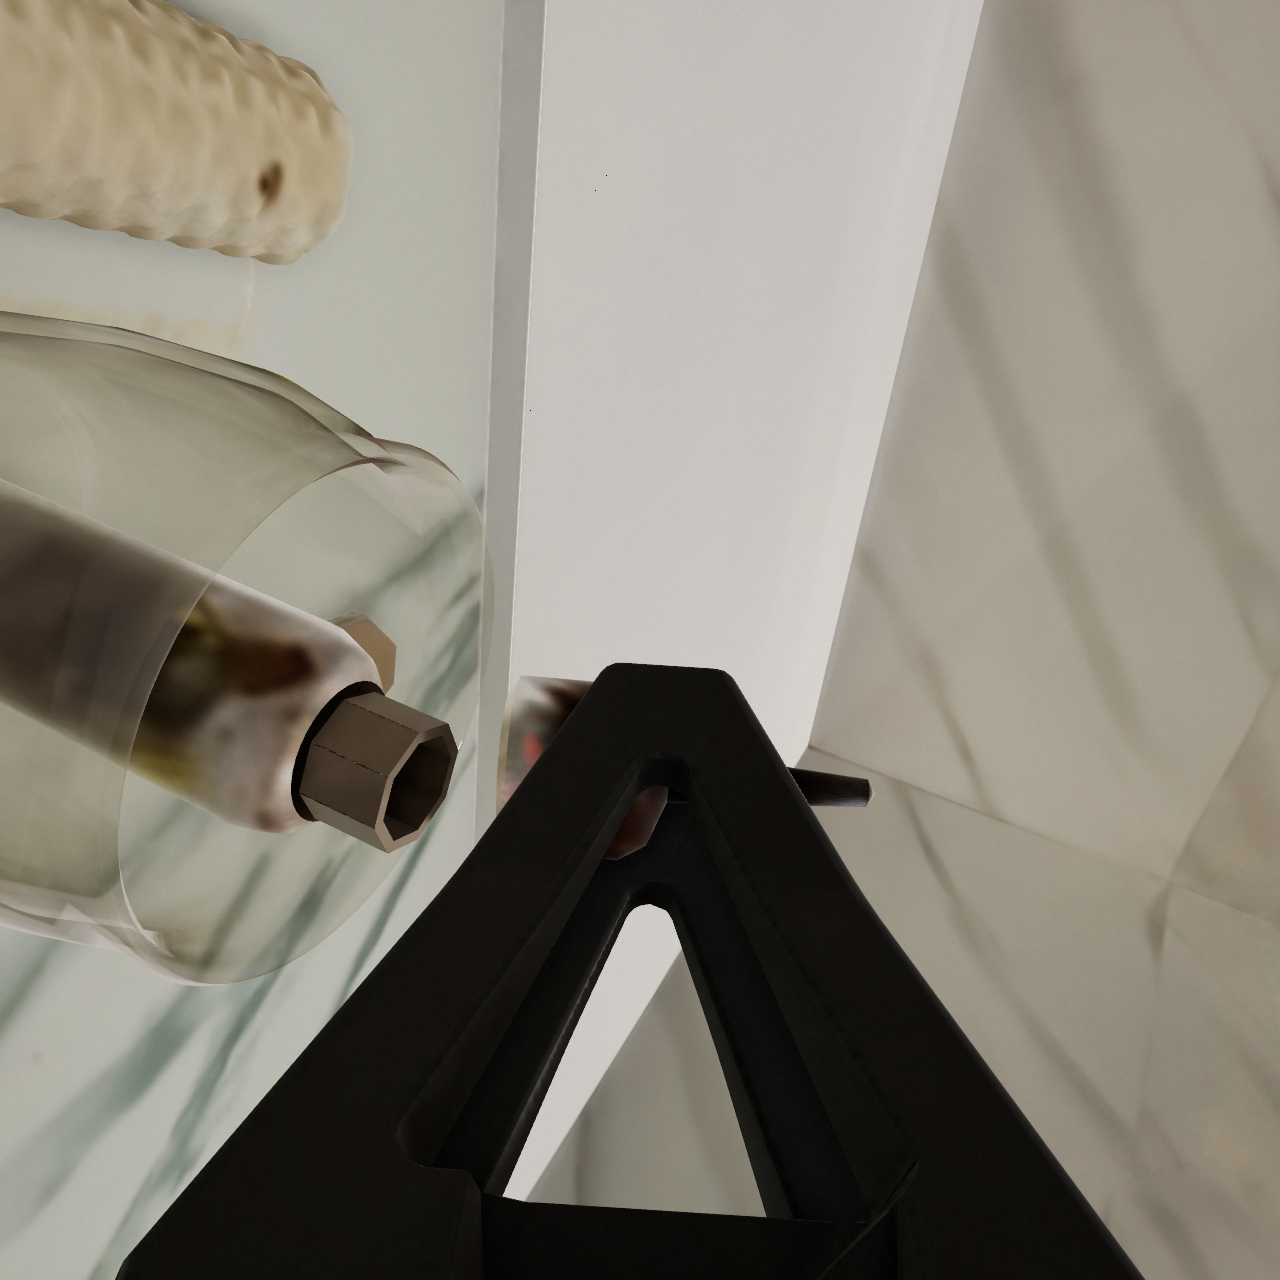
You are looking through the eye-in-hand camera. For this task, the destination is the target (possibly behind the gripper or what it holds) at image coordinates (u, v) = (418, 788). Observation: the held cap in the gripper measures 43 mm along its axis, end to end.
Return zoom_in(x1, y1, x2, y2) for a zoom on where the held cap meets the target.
zoom_in(280, 520, 960, 1200)
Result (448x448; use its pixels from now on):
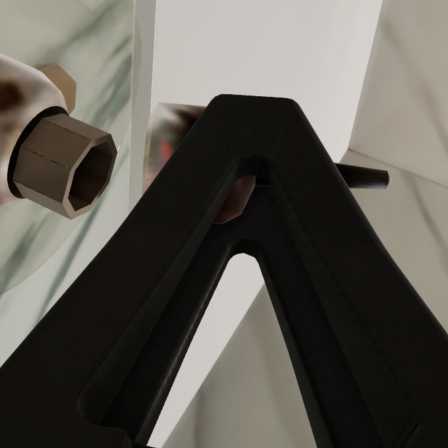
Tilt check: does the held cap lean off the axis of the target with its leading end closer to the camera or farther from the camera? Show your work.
If it were straight, the held cap would be seen about 68° from end-on
It's seen about 83° from end-on
Its back end leans 83 - 68 = 15° farther from the camera, so its leading end points closer to the camera
Answer: closer
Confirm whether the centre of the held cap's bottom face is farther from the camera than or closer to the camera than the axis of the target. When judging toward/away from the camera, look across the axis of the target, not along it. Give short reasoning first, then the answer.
Leading end at [148, 158], target at [91, 176]
Gap along the axis ≈ 6.1 mm
Pushed straight on, it lands at [119, 146]
Its miss has a component of 13.1 px farther from the camera
Scale that way ≈ 2.43 px/mm
Offset = 13.1 / 2.43 = 5.4 mm
Answer: farther
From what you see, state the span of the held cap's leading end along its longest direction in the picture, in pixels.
116 px
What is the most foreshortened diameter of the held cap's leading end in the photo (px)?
13 px
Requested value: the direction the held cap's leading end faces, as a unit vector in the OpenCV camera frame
[-1.00, -0.09, 0.01]
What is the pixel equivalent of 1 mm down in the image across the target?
5.9
